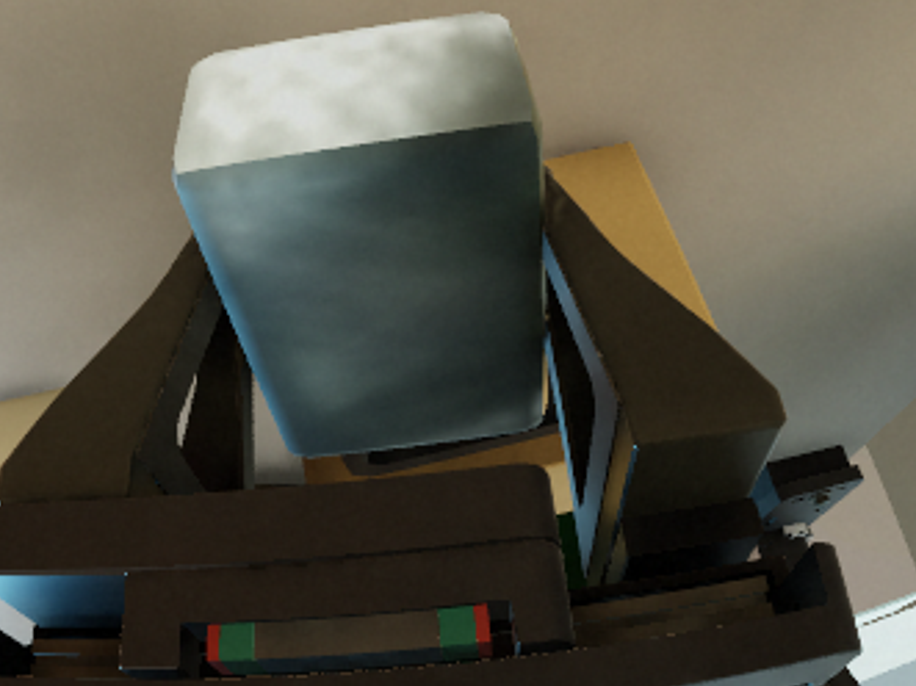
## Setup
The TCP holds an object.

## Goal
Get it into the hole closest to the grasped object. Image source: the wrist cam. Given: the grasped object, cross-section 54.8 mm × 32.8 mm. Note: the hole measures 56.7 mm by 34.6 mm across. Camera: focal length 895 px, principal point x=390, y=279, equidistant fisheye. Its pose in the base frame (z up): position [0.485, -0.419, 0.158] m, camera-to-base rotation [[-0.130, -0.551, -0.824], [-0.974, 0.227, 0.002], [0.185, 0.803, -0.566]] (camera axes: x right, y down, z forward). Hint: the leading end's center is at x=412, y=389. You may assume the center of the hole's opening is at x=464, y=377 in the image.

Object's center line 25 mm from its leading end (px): x=396, y=316
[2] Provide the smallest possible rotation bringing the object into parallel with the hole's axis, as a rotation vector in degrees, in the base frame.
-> [0, -8, 1]
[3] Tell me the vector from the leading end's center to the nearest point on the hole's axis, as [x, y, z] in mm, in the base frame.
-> [0.0, -12.6, -8.9]
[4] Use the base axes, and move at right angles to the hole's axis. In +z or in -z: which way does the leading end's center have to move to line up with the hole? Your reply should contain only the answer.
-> -z
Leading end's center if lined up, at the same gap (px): x=459, y=341
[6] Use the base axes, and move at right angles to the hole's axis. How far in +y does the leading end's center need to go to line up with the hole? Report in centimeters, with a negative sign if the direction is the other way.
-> -1.26
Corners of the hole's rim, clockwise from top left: x=336, y=343, x=558, y=291, x=599, y=412, x=360, y=470
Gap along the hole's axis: 1.73 cm
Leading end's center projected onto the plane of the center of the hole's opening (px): x=420, y=422
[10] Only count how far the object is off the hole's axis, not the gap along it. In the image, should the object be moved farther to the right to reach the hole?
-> Yes
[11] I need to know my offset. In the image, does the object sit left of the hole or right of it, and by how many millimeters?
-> Left of it, 12.1 mm
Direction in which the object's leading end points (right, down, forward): [0.14, 0.66, 0.74]
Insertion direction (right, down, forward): [0.13, 0.55, 0.82]
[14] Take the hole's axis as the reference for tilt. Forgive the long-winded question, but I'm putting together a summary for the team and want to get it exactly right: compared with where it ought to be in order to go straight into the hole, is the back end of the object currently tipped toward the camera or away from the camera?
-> Away
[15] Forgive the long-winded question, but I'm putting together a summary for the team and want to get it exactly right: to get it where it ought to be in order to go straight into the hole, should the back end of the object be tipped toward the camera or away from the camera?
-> Toward
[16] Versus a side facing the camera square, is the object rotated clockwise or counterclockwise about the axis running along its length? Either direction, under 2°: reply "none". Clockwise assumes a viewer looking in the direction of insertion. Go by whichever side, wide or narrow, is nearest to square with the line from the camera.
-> Clockwise
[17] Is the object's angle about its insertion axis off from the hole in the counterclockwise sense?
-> No.
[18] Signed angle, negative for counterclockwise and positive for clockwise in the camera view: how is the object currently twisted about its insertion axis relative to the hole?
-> 7°
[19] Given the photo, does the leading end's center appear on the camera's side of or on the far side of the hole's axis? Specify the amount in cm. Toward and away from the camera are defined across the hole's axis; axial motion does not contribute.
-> 0.96 cm to the camera's side
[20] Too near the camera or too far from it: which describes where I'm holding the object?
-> Too near the camera.
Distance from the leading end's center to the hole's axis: 1.54 cm
